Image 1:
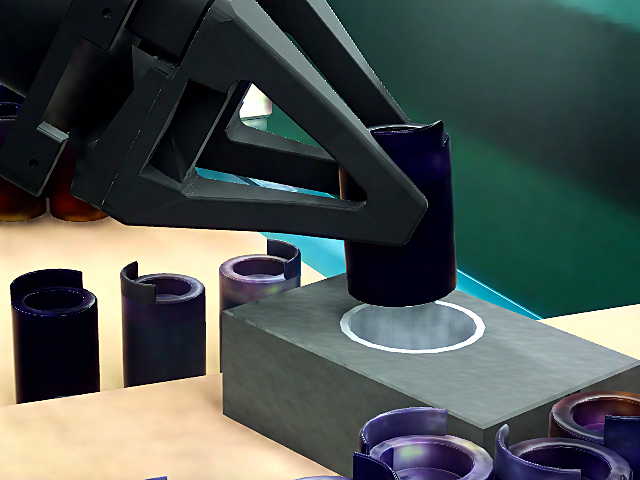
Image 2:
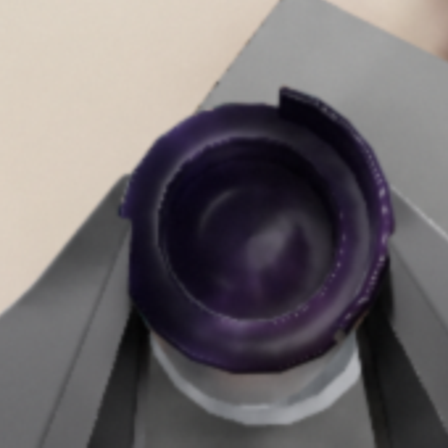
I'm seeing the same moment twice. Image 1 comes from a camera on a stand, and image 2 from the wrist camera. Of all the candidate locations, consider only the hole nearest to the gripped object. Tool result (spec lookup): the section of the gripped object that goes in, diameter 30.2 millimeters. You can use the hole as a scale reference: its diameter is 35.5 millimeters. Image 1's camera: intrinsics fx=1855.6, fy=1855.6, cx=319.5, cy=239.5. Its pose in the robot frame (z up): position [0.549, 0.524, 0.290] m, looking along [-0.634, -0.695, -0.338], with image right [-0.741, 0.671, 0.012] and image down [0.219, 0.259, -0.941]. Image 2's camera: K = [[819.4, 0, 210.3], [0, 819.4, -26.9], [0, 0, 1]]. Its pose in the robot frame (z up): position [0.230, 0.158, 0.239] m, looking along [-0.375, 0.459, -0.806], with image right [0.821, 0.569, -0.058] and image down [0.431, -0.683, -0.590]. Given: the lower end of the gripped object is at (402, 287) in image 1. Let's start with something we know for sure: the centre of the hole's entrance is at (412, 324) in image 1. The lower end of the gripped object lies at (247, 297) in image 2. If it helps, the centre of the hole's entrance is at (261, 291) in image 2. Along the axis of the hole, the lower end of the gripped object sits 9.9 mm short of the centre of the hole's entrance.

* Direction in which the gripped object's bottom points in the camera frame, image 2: [0.03, 0.52, 0.85]
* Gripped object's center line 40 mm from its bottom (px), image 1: (393, 149)
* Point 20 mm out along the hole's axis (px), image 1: (414, 257)
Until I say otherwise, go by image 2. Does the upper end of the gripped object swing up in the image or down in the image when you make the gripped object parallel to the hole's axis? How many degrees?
Up, 5 degrees
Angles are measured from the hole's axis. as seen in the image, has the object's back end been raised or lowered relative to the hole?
it's been lowered.
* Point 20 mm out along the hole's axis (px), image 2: (259, 254)
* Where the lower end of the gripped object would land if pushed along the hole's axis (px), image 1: (401, 320)
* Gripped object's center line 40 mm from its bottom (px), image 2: (250, 232)
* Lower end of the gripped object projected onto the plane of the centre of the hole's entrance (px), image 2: (248, 313)
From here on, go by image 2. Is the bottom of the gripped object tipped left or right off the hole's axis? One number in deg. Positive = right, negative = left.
-2
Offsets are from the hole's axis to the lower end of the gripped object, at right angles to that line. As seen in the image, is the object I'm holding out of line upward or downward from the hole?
downward
